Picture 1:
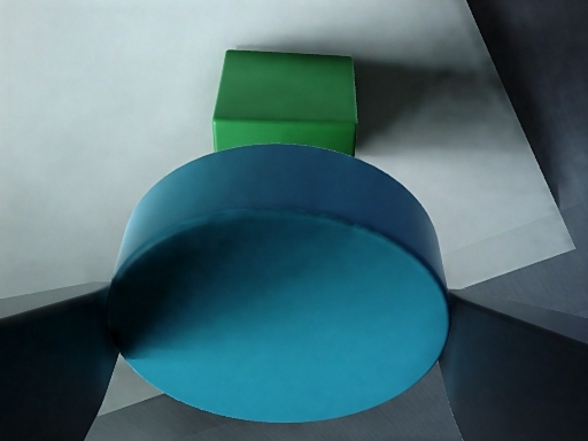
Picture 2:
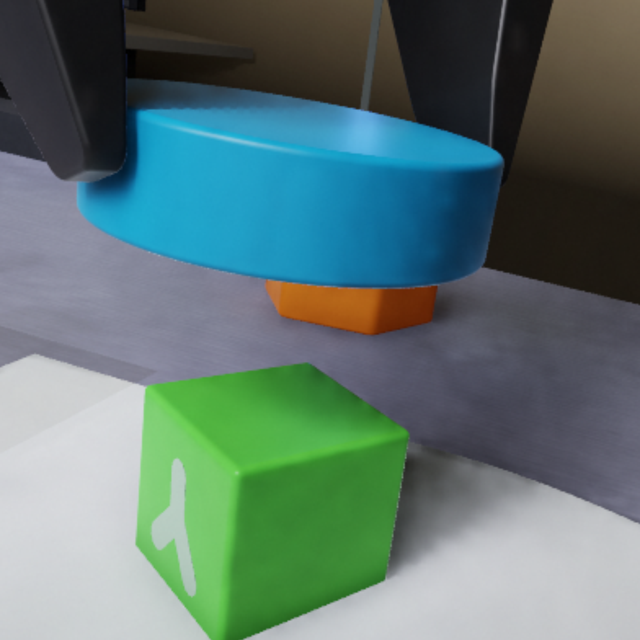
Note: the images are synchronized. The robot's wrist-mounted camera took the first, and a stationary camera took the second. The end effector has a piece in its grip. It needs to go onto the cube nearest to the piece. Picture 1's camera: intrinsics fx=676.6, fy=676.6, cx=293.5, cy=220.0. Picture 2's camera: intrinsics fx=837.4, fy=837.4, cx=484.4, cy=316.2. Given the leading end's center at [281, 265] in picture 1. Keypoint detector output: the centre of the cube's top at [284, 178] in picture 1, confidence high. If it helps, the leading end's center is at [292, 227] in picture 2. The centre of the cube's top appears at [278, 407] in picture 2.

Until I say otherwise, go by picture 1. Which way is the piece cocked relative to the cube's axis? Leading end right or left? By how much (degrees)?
Left, 1 degree
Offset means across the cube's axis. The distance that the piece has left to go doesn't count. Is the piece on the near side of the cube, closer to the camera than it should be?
Yes
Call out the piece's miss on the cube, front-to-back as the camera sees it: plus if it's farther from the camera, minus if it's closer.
-2 mm
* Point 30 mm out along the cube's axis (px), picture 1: [277, 296]
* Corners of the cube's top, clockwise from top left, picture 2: [140, 382], [310, 359], [415, 431], [235, 473]
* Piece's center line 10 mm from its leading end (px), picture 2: [302, 152]
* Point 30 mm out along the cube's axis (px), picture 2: [303, 195]
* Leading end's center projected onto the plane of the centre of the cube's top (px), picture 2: [273, 400]
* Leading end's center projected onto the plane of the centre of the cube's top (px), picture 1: [286, 169]
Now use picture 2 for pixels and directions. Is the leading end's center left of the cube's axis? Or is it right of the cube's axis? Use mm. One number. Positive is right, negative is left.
-1
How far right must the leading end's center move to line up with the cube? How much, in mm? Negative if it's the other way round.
1
